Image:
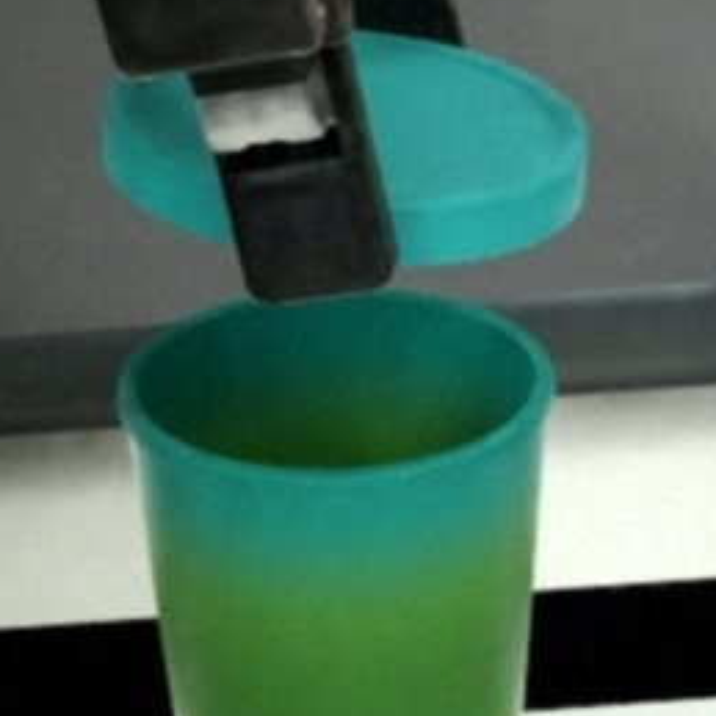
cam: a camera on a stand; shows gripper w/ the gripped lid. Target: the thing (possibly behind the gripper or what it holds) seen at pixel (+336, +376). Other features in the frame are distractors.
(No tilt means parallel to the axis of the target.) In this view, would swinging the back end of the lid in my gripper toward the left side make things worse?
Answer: No
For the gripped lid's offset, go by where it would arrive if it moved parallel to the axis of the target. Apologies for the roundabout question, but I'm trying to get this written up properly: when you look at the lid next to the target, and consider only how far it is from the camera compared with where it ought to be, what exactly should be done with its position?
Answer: Move it closer to the camera
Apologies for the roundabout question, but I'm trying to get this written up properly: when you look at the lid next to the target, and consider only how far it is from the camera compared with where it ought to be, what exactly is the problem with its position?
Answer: It's too far from the camera
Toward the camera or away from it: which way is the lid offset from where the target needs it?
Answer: Away
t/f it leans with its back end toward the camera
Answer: false
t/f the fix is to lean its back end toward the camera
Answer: true
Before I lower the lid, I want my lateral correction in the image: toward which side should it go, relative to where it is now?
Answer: The left.
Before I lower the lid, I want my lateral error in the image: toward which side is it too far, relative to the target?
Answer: The right.
